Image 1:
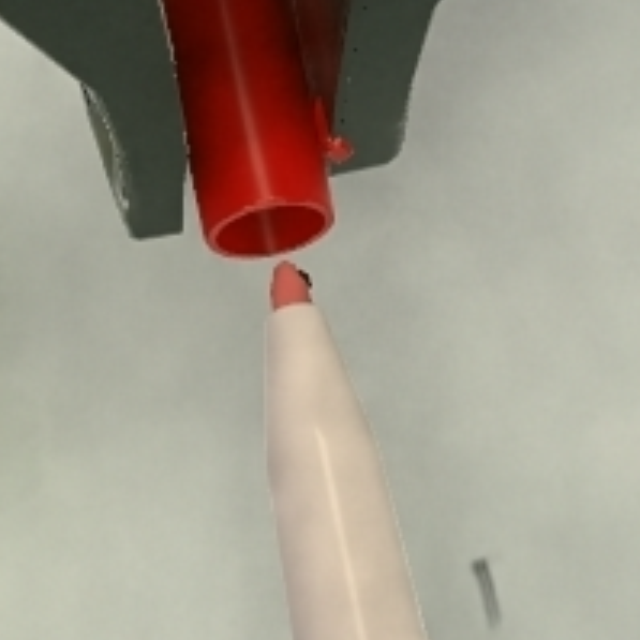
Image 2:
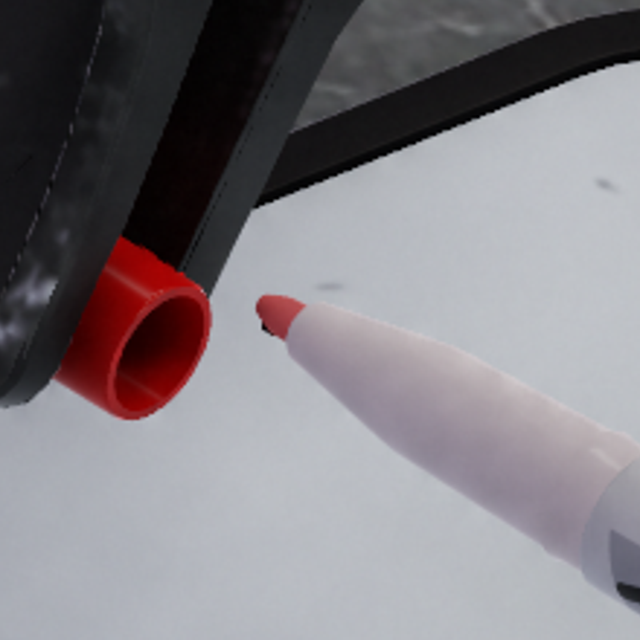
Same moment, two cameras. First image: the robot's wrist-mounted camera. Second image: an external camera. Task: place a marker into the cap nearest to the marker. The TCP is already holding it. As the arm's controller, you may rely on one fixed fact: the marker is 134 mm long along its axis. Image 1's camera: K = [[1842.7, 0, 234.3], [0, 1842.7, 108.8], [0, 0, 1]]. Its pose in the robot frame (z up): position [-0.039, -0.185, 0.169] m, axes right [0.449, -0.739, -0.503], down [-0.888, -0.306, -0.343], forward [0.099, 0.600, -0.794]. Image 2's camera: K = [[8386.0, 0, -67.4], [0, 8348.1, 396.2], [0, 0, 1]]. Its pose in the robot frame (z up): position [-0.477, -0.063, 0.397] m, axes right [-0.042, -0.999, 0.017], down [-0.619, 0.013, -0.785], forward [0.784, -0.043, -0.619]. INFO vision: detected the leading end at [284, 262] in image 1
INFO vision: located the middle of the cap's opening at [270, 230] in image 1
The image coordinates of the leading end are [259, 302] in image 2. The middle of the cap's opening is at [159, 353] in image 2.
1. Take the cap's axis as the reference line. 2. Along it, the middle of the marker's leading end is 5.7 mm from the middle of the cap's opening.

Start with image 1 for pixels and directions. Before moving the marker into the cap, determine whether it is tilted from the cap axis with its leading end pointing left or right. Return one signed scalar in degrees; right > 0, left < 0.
1
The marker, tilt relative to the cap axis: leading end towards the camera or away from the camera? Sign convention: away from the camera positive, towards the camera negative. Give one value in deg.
1
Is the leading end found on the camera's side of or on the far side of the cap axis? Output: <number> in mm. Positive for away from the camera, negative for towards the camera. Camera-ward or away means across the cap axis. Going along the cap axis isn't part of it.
-6.7
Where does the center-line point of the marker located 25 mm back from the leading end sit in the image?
[351, 596]
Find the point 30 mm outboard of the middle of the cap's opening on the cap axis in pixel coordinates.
[350, 609]
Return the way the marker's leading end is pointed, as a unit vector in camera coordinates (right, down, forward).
[-0.17, -0.86, 0.49]
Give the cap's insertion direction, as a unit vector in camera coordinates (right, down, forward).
[-0.18, -0.87, 0.47]
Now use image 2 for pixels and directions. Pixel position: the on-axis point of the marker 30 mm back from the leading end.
[597, 501]
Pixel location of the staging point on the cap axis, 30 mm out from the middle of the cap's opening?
[490, 561]
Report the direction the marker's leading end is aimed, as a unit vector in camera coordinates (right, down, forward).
[-0.71, -0.44, 0.55]
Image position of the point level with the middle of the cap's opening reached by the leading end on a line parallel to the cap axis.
[197, 264]
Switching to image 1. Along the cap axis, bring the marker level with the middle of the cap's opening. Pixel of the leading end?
[270, 193]
